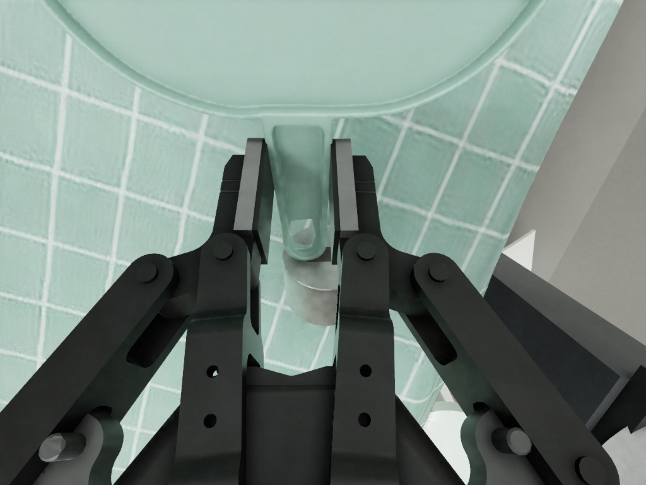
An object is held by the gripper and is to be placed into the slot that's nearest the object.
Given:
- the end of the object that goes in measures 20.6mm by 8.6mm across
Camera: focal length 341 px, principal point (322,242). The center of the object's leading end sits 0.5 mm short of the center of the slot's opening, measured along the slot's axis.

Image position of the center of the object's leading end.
(305,254)

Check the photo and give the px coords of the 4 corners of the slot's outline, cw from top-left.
(304,247), (347,246), (349,261), (304,262)

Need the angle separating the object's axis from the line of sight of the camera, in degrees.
34

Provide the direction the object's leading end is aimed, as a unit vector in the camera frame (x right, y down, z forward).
[-0.01, 0.58, 0.81]

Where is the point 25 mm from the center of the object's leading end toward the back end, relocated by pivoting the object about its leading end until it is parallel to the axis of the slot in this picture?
(304,216)

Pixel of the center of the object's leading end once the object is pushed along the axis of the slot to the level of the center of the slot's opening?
(305,255)

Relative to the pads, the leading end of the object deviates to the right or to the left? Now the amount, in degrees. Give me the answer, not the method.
0°

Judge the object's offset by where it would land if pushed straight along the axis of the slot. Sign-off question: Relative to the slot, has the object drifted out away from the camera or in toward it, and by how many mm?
In toward the camera, 1 mm

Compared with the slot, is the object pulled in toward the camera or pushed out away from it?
Pulled in

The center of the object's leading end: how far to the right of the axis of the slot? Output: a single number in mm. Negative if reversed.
-11

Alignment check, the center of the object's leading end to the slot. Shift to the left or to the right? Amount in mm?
11 mm right

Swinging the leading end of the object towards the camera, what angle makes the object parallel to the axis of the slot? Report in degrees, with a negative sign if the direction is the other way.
9

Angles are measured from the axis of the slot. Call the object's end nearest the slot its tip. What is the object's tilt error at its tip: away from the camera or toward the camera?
The tip is off by 9° away from the camera.
